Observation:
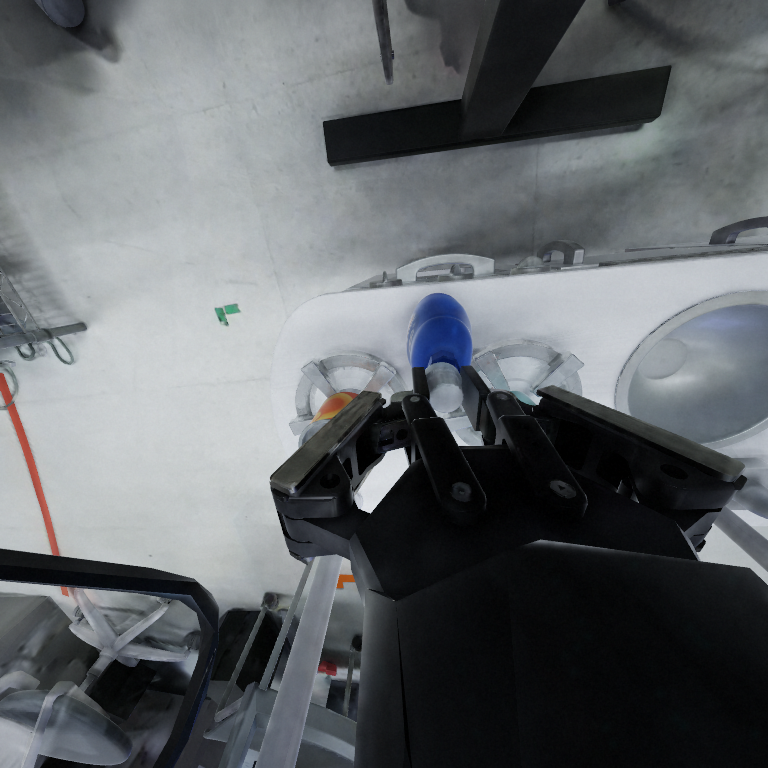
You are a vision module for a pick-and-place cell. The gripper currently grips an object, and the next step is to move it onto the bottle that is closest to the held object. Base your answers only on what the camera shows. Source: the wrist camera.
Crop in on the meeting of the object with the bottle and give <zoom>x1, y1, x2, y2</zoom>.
<zoom>400, 320, 500, 420</zoom>
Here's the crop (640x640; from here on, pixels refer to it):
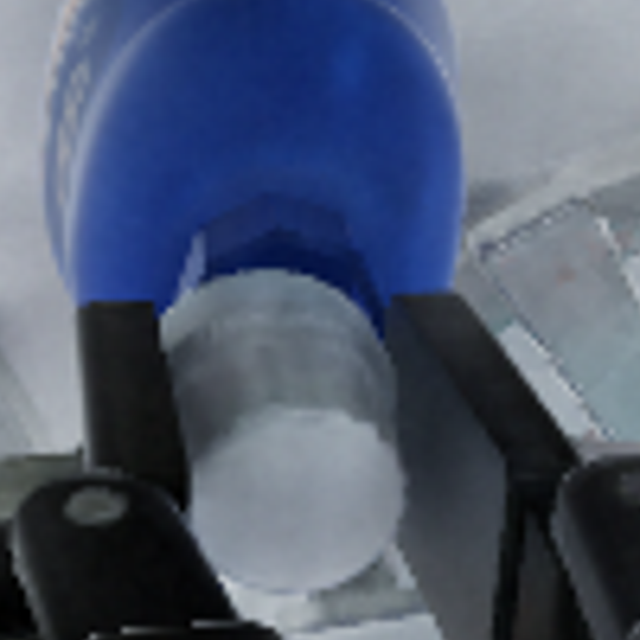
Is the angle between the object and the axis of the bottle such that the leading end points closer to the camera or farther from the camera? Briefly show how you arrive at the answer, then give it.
If it were straight, the object would be seen about 24° from end-on
It's seen about 27° from end-on
Its tail end leans 27 - 24 = 3° farther from the camera, so its leading end points closer to the camera
Answer: closer
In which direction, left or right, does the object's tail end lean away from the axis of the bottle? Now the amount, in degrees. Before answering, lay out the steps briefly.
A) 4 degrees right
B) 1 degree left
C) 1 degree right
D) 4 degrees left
Leading end at x=256, y=386
20 mm back along its center line: x=289, y=485
If it were straight, that would be at x=271, y=477
The difference has a component of 16.6 px right
At about 11.73 px/mm, that's 16.6 / 11.73 = 1.4 mm
Its tail end leans asin(1.4 / 20) = 4° that way, so its leading end points left
Answer: A
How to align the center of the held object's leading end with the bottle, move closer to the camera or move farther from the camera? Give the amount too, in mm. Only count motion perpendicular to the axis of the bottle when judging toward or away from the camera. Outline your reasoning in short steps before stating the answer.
Leading end at x=256, y=386, bottle at x=282, y=323
Gap along the axis ≈ 3.0 mm
Pushed straight on, it lands at x=254, y=374
Its miss has a component of 45.1 px farther from the camera
Scale that way ≈ 9.47 px/mm
Offset = 45.1 / 9.47 = 4.8 mm
Answer: 4.8 mm closer
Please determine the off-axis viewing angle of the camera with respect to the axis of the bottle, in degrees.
22
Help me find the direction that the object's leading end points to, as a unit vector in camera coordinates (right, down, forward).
[0.03, -0.44, 0.90]
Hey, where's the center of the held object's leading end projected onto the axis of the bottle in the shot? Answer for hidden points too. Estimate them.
x=284, y=334
